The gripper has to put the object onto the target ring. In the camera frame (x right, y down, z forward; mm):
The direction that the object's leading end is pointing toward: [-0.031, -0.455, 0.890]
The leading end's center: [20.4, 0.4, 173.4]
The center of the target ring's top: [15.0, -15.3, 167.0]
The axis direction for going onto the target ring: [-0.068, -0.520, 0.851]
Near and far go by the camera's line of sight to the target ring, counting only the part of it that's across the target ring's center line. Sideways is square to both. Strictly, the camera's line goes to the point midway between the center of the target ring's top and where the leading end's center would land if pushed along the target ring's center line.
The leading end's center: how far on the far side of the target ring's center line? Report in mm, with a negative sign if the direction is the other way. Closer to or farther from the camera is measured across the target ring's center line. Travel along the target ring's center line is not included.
18

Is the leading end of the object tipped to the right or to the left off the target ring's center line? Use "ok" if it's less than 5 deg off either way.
ok

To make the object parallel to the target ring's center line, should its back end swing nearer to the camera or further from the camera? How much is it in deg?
5 deg further
